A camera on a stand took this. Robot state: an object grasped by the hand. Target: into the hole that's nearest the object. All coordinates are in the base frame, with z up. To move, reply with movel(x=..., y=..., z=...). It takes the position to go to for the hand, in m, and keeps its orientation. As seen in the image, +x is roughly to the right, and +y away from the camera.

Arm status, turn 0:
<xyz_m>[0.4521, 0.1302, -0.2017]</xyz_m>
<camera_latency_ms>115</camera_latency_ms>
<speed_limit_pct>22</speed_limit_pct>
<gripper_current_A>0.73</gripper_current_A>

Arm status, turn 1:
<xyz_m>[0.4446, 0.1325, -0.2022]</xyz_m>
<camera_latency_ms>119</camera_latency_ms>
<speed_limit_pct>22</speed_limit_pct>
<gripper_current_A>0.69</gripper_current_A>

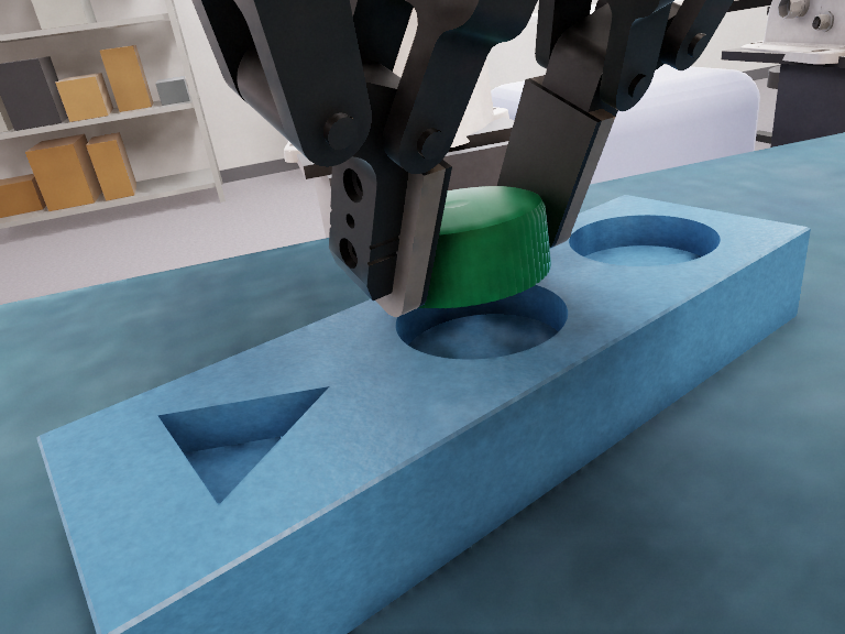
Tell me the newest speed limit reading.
22%

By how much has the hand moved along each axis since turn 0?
[-0.0075, 0.0023, -0.0005]

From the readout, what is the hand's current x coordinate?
0.4446

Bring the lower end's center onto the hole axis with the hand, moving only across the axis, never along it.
movel(x=0.4471, y=0.1291, z=-0.2022)
